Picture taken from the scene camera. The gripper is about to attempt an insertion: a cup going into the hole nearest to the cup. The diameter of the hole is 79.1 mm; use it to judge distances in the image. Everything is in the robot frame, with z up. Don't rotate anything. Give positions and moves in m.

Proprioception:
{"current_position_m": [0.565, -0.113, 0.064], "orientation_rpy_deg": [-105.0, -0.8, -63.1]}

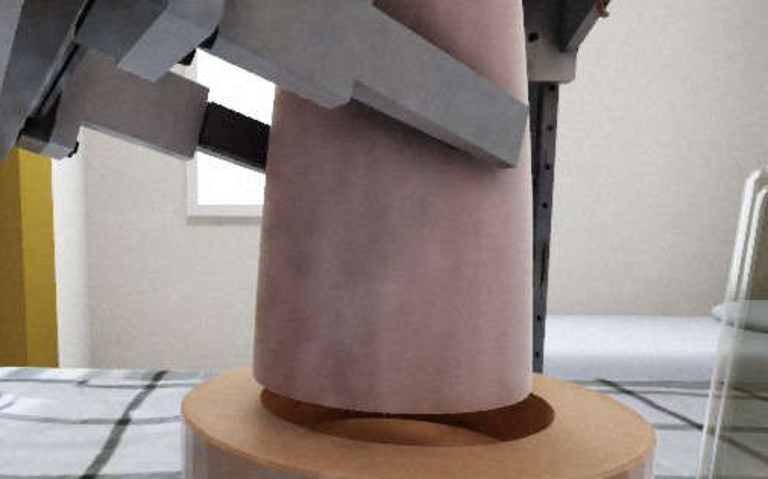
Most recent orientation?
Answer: [-105.0, -0.8, -63.1]
